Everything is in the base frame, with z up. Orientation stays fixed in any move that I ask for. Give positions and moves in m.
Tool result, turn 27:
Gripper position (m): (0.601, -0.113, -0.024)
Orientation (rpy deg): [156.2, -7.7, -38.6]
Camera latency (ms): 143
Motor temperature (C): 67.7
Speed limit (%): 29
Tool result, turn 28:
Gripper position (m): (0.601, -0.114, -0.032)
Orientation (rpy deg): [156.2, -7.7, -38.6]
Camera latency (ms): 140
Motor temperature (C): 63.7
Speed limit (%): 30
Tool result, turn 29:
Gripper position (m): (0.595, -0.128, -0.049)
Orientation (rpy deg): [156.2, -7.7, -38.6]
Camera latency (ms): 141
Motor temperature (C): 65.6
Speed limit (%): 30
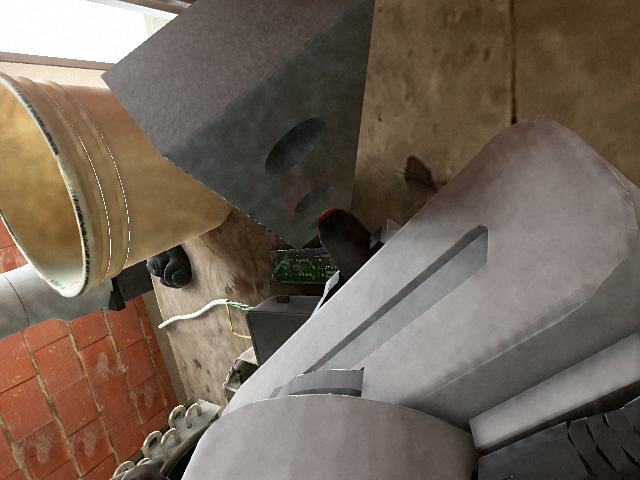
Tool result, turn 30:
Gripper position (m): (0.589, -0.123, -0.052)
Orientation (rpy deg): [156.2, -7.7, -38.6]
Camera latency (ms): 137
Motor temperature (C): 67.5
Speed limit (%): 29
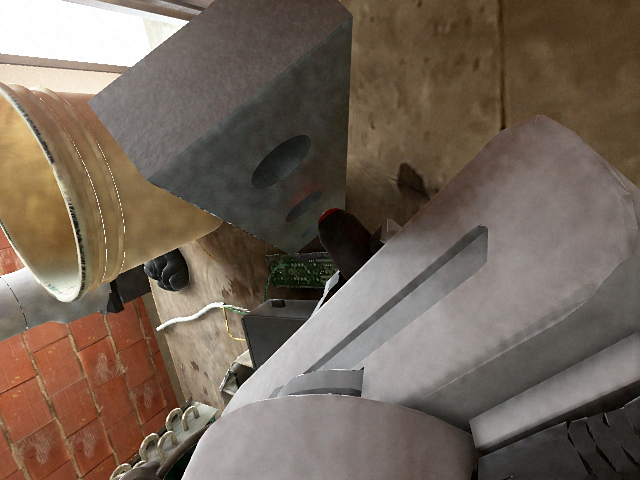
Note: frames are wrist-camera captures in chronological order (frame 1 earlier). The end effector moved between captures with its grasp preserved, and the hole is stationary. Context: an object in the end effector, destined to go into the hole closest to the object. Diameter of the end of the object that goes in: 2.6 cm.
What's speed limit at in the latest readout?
29%
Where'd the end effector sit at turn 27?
(0.601, -0.113, -0.024)
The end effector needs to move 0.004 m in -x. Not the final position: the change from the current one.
(-0.004, 0.000, 0.000)
